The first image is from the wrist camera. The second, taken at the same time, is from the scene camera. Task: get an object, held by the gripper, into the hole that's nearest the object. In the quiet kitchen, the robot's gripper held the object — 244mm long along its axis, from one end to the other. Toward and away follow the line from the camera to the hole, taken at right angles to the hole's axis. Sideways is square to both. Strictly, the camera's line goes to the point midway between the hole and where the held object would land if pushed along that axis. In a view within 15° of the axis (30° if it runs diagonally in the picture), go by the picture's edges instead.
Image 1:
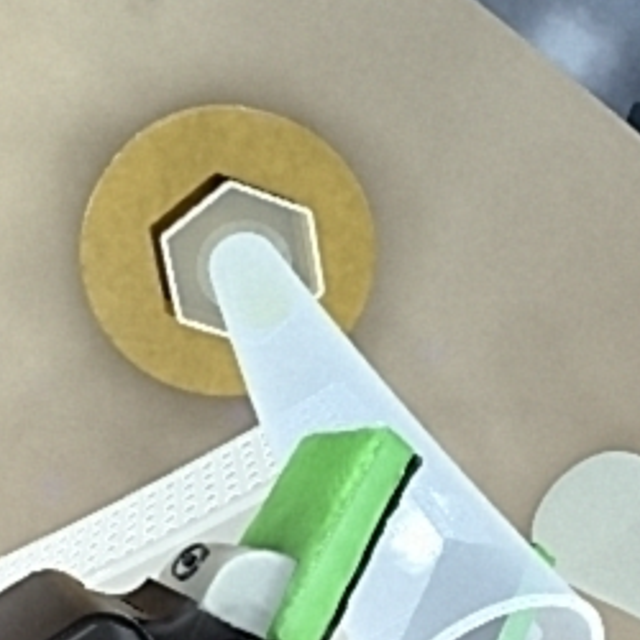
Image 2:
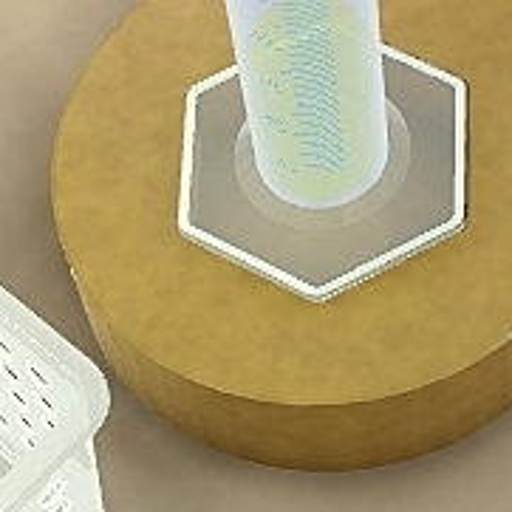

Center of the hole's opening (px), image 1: [230, 258]
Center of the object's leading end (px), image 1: [243, 264]
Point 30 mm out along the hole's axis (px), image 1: [238, 275]
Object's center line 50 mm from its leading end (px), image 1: [260, 297]
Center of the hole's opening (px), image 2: [324, 153]
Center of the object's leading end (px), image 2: [323, 162]
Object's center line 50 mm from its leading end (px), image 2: [306, 36]
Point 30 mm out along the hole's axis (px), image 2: [316, 80]
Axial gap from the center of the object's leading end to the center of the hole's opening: 4.7 mm
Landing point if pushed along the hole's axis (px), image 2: [324, 172]
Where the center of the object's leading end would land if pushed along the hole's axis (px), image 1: [242, 262]

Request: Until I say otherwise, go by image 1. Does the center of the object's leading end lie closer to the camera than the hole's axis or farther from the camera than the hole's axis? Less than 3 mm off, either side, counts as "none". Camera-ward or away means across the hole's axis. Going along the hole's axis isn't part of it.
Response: Farther

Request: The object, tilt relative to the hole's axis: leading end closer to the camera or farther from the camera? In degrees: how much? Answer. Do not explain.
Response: Closer, 1°

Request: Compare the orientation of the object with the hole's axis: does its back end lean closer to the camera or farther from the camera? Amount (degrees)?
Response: Farther, 1°
